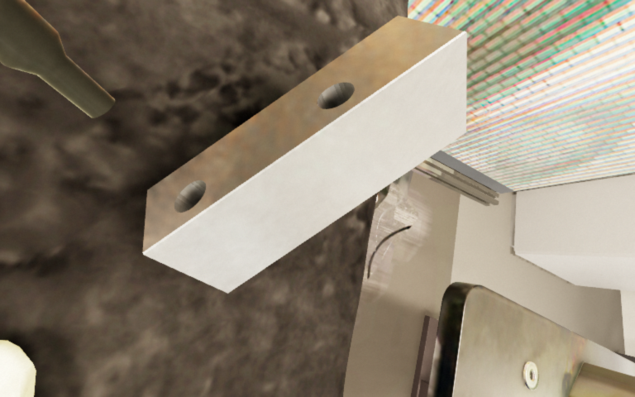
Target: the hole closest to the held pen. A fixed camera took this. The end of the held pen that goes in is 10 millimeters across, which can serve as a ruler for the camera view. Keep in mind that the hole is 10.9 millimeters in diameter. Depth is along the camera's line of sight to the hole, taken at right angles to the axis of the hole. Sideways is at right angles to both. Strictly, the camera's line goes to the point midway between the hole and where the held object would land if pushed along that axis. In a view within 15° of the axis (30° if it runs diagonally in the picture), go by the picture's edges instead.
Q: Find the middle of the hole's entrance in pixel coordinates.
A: [190, 195]
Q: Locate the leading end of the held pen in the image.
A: [102, 107]
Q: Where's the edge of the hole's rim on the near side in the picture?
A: [198, 202]
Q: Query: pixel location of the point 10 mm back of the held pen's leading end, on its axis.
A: [51, 64]
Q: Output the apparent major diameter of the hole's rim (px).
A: 41 px
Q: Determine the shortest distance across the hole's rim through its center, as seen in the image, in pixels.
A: 20 px
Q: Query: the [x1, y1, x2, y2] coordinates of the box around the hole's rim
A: [174, 180, 206, 212]
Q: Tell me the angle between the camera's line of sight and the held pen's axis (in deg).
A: 72°
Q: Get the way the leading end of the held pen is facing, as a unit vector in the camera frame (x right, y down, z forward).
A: [0.28, 0.51, 0.81]
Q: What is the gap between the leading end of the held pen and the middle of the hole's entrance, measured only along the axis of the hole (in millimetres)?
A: 27.1 mm
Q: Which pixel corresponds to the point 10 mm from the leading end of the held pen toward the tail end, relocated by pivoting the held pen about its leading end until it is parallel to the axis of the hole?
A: [49, 64]
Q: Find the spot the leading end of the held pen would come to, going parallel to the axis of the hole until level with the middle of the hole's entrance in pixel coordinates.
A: [196, 183]
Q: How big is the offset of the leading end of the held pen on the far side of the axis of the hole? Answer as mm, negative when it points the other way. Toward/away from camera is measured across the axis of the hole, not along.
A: +2.0
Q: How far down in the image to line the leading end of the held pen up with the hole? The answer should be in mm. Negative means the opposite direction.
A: +3.7
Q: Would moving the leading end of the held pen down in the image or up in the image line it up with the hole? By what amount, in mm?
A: Down, 3.7 mm
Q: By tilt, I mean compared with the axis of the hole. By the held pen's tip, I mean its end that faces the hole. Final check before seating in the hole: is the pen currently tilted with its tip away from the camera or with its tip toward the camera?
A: It is tilted with its tip 9° away from the camera.
